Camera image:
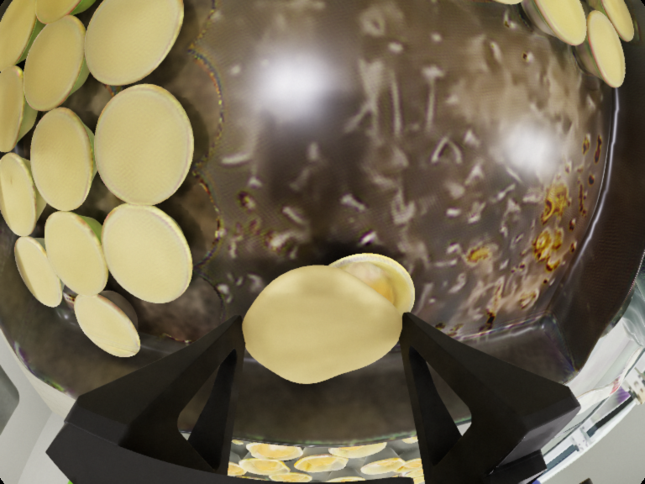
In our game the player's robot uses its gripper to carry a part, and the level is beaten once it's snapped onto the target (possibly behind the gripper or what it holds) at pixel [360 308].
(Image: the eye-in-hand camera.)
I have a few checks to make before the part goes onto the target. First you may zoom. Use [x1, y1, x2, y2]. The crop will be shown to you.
[170, 150, 460, 440]
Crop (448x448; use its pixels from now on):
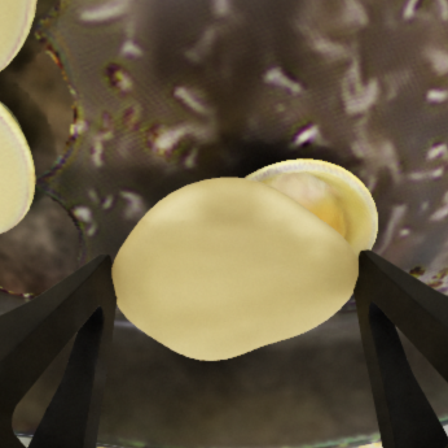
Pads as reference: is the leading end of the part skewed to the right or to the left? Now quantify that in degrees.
0°
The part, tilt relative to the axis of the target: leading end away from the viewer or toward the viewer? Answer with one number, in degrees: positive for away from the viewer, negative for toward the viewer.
-10
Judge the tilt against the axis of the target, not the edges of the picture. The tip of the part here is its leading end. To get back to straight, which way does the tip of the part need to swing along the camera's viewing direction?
Away from the camera
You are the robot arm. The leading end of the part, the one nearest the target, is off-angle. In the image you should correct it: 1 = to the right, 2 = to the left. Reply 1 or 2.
2
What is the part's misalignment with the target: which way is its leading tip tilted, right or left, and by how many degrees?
Right, 5 degrees
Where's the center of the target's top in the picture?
x=293, y=244
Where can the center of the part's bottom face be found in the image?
x=236, y=272
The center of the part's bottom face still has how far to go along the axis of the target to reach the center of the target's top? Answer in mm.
10.4 mm
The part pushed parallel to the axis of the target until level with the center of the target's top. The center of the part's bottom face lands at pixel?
x=233, y=248
